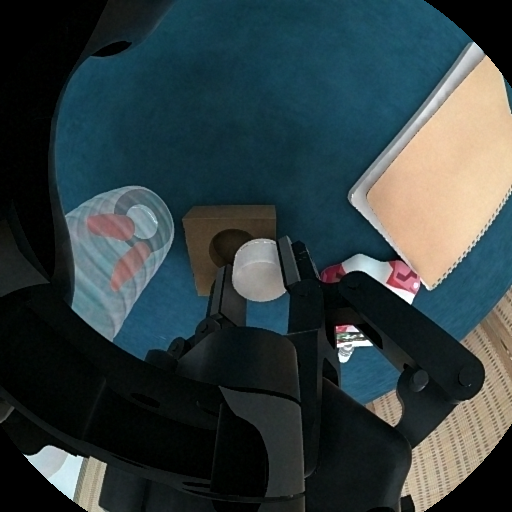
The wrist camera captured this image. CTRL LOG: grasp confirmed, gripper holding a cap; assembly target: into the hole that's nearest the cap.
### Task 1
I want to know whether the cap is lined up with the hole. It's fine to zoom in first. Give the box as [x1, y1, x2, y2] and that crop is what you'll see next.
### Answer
[190, 130, 360, 300]
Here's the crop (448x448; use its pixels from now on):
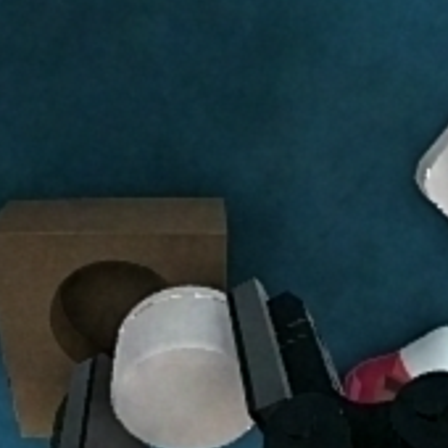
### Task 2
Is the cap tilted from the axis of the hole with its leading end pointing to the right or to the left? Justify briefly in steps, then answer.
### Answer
Leading end at [187, 344]
20 mm back along its center line: [189, 404]
If it were straight, that would be at [184, 398]
The difference has a component of 6.4 px to the right
At about 4.89 px/mm, that's 6.4 / 4.89 = 1.3 mm
Its tail end leans asin(1.3 / 20) = 4° that way, so its leading end points to the left
Final answer: left
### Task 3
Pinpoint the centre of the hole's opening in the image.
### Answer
[117, 323]
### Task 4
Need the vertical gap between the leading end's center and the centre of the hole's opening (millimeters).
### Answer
5.7
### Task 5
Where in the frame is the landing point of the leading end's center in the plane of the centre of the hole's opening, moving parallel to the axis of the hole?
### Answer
[187, 331]
